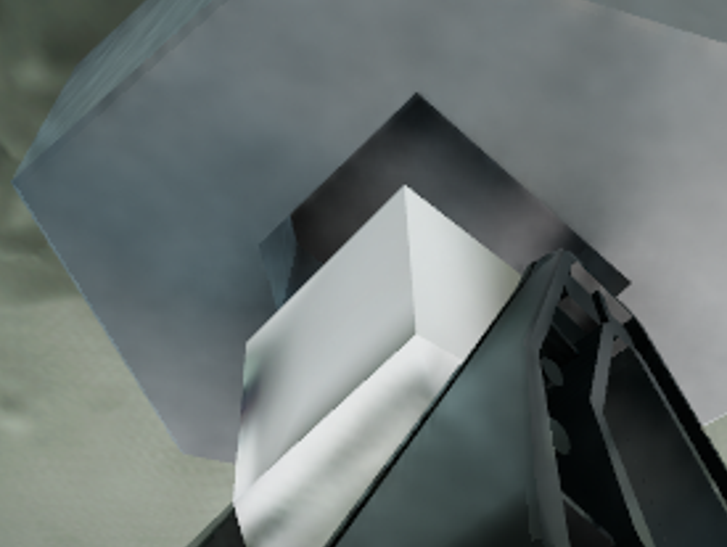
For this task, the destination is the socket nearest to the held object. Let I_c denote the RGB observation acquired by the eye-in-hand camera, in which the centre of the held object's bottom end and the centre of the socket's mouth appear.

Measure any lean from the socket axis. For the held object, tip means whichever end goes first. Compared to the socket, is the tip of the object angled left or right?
Left.
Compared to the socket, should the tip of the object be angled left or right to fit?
Right.
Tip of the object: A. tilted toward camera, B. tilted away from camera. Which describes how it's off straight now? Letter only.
B
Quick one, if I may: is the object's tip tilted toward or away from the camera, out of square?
Away
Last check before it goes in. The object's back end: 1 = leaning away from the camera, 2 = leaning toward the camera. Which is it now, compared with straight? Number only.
2
